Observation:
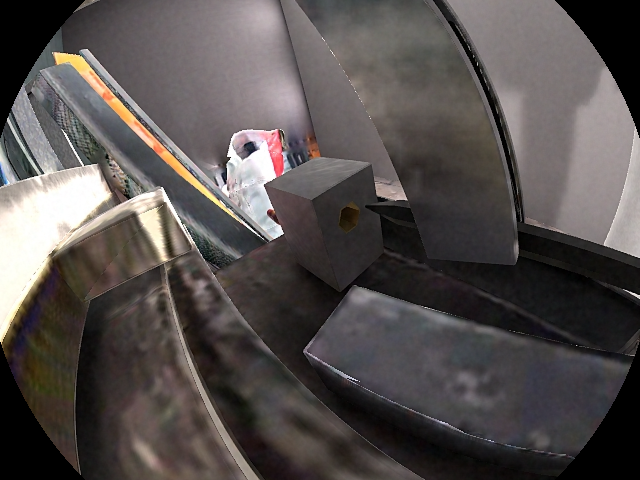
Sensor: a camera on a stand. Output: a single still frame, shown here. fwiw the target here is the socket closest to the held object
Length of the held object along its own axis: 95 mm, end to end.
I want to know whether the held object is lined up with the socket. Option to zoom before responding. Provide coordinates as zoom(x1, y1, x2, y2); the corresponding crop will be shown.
zoom(300, 150, 420, 270)
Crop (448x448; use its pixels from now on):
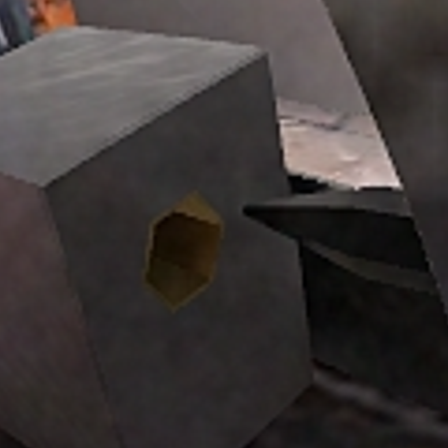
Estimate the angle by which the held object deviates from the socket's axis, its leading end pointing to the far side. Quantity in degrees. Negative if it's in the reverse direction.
2
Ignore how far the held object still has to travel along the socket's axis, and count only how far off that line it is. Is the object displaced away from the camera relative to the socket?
Yes
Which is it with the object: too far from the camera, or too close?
Too far from the camera, 2.4 mm.
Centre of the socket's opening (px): (184, 252)
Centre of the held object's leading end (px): (244, 209)
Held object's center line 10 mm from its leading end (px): (333, 224)
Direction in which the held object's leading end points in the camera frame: [-0.63, -0.23, 0.75]
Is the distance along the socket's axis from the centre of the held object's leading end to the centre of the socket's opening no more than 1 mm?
No
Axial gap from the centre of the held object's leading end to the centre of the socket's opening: 3.3 mm
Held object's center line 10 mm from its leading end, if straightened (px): (332, 236)
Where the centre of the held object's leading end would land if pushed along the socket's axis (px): (218, 201)
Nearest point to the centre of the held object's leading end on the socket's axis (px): (210, 262)
